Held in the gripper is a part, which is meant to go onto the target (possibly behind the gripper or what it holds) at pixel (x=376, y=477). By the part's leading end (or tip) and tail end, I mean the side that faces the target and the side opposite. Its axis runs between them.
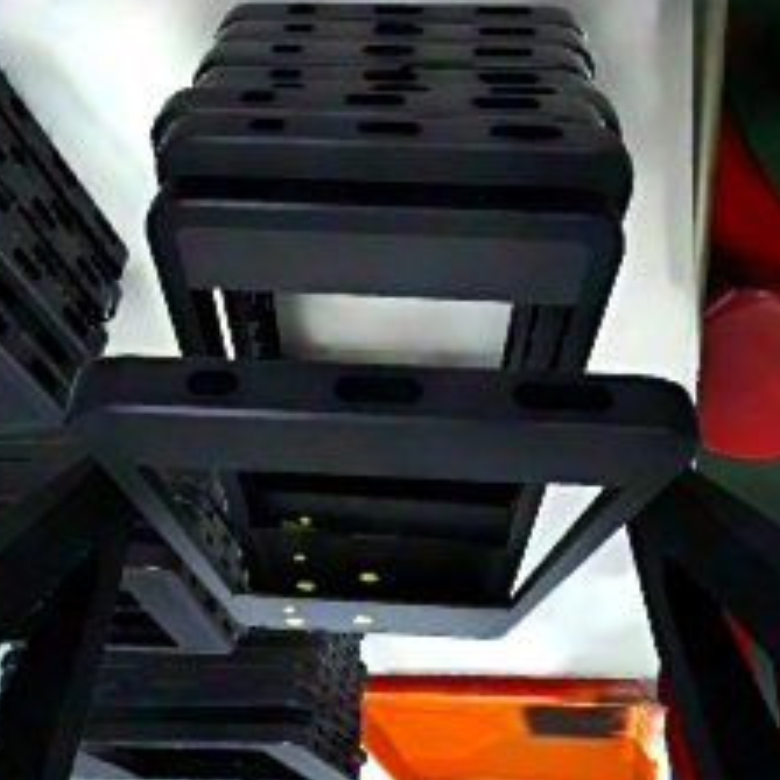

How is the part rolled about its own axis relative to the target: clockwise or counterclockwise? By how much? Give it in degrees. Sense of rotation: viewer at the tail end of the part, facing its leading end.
Clockwise, 1.0°

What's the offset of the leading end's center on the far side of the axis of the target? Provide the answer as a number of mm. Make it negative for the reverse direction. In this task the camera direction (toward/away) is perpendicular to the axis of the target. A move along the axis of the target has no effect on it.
-5.2

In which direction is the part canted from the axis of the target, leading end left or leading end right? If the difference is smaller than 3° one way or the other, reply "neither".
neither

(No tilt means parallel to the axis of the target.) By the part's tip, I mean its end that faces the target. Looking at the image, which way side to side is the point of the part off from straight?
Left

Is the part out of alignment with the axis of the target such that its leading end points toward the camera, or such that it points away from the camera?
Toward

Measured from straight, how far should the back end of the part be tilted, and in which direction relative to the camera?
10.3°, toward the camera

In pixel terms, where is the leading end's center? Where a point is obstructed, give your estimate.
[372, 537]

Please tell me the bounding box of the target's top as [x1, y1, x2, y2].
[129, 198, 641, 621]

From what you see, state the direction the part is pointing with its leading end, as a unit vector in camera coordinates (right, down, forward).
[0.05, -0.81, 0.59]

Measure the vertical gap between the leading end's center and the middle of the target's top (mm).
15.9 mm

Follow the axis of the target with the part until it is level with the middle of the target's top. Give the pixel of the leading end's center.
[376, 465]
